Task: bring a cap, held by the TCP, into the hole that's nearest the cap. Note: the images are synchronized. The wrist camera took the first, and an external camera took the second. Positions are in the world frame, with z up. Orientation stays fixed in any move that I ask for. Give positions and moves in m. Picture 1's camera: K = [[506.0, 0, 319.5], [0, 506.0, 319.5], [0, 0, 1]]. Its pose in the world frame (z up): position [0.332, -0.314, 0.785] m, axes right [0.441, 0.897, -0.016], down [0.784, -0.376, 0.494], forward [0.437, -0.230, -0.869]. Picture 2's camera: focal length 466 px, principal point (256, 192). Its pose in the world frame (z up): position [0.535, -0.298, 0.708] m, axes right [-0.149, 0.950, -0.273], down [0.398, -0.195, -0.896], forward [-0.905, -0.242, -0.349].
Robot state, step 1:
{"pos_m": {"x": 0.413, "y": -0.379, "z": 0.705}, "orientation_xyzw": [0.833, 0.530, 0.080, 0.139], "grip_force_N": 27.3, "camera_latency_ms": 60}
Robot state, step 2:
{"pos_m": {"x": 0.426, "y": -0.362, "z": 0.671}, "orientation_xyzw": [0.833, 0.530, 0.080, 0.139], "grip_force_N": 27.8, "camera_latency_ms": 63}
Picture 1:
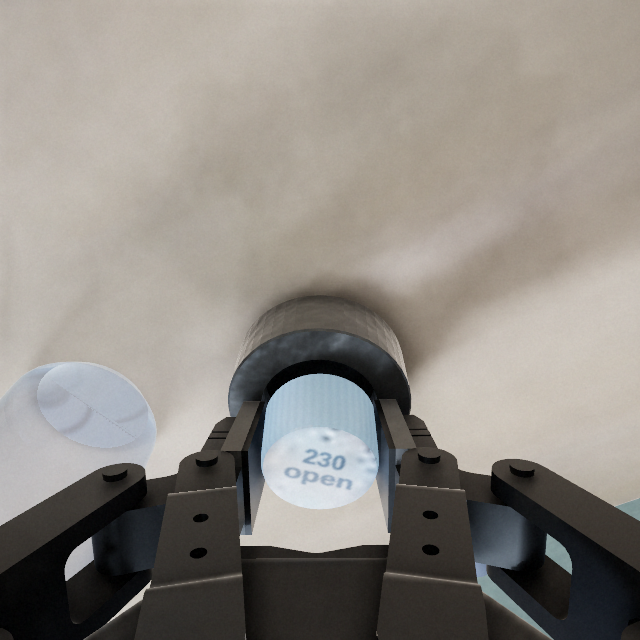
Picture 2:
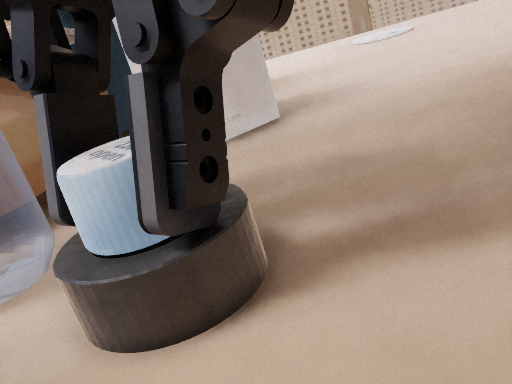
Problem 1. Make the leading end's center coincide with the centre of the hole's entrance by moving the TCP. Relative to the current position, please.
{"x": -0.002, "y": 0.001, "z": -0.001}

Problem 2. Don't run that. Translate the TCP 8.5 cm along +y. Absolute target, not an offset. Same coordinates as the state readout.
{"x": 0.426, "y": -0.277, "z": 0.671}
